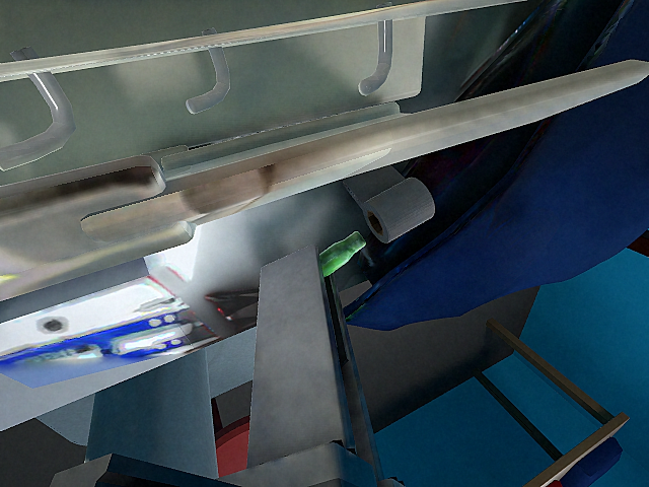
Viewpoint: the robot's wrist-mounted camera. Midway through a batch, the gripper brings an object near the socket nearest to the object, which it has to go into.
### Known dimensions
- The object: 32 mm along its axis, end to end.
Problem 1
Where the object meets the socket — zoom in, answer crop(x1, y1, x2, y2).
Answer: crop(310, 190, 420, 300)
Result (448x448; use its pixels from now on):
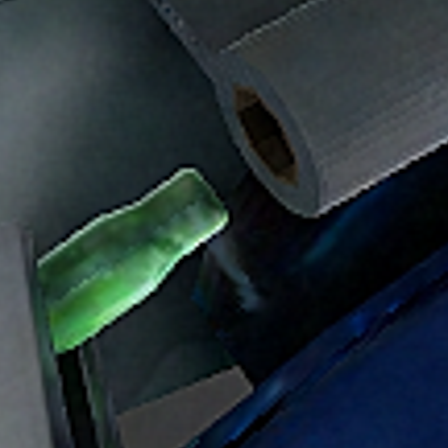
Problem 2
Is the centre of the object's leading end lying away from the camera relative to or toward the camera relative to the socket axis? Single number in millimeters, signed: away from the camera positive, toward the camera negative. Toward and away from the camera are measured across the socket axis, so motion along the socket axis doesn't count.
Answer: 9
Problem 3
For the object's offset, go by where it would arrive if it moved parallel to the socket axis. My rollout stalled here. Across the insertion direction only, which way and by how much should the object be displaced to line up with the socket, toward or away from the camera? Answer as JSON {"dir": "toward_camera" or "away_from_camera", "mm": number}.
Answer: {"dir": "toward_camera", "mm": 9}
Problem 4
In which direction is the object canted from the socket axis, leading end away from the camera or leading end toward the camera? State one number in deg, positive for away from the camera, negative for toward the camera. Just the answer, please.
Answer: -10
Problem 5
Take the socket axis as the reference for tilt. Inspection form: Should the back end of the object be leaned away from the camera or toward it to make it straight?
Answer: The back end should be leaned 10° toward the camera.
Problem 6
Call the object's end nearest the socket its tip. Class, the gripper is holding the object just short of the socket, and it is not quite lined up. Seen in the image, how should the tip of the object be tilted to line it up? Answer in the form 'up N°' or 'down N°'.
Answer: down 7°
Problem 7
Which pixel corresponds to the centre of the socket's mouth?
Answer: [264, 135]
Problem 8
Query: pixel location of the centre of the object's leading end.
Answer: [210, 192]
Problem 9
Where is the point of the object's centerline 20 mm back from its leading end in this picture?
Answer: [75, 290]
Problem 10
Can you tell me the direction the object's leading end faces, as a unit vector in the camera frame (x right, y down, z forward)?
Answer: [0.81, -0.59, -0.02]
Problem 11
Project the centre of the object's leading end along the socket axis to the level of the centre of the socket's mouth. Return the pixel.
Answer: [255, 167]
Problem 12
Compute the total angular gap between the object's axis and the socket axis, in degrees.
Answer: 12°
